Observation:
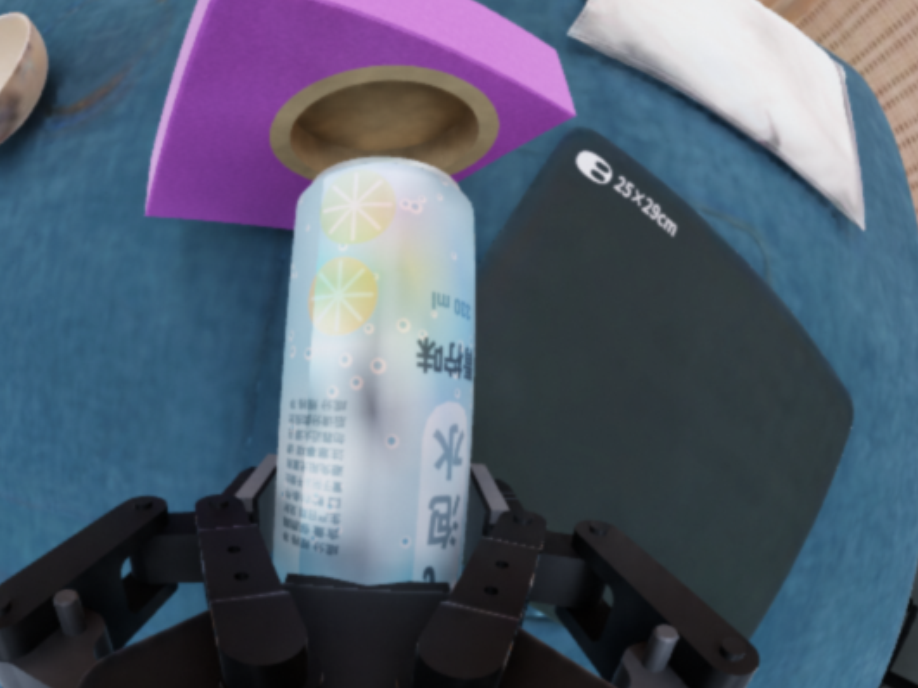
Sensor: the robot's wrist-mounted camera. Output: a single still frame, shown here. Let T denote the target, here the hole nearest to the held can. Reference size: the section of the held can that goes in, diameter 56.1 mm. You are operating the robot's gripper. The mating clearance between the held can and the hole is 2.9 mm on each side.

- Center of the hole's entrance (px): [384, 139]
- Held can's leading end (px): [385, 195]
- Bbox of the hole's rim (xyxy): [290, 80, 479, 181]
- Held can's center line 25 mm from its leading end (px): [382, 267]
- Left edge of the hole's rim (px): [290, 148]
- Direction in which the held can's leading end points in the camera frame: [0.06, -1.00, 0.06]
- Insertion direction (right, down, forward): [-0.04, -1.00, 0.04]
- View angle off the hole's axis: 57 degrees
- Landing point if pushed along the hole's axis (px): [381, 146]
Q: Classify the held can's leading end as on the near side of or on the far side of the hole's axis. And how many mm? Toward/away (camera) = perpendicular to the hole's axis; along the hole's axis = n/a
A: 4.5 mm to the far side
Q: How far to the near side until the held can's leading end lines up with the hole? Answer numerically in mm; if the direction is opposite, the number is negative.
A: 4.5
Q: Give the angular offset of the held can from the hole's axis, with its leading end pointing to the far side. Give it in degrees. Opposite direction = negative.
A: 2
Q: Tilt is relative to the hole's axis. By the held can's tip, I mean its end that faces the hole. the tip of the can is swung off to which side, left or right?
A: right
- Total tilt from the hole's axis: 6 degrees
